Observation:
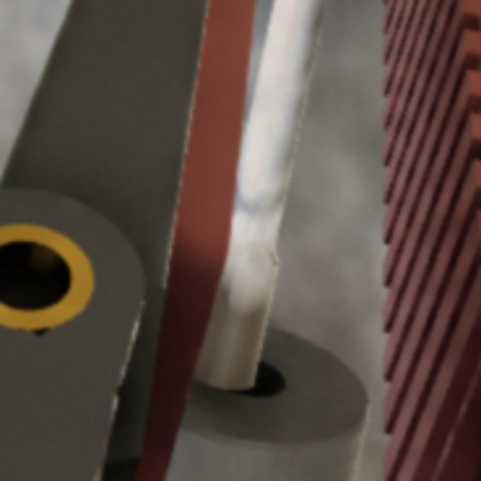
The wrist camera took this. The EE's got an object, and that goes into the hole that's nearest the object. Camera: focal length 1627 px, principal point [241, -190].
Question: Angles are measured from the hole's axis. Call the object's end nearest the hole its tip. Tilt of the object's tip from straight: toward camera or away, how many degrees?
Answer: Toward, 7°
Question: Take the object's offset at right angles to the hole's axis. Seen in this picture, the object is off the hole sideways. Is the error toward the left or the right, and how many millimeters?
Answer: Toward the left, 2.1 mm
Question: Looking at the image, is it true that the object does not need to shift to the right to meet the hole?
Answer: No
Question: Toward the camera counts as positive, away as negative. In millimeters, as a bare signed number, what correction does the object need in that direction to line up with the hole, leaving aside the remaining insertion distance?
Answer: -4.5
